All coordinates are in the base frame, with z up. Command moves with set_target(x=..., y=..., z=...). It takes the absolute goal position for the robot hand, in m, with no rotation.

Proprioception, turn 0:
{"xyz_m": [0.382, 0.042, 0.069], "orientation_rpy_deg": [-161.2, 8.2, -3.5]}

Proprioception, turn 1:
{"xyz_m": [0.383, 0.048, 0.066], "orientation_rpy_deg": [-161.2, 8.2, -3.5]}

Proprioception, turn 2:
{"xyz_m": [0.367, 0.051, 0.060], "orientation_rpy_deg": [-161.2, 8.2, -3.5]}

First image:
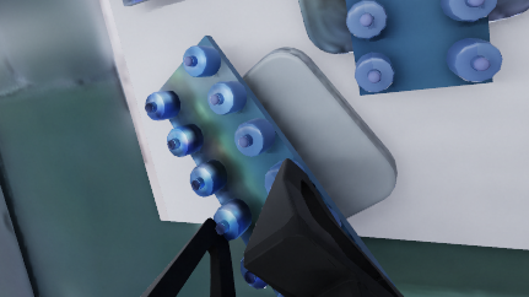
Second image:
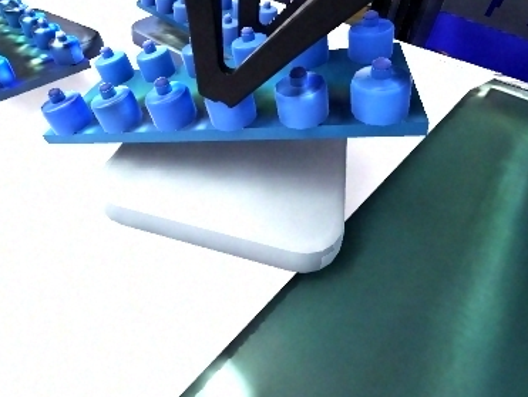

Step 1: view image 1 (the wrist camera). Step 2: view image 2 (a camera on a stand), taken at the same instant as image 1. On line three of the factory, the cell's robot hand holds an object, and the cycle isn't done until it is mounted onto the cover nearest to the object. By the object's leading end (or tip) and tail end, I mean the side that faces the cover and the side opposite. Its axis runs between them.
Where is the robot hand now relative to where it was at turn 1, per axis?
[-0.016, 0.003, -0.006]

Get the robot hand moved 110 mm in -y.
set_target(x=0.367, y=-0.059, z=0.060)

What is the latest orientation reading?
[-161.2, 8.2, -3.5]

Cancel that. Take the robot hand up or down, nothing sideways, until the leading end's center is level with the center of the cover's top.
set_target(x=0.367, y=0.051, z=0.036)
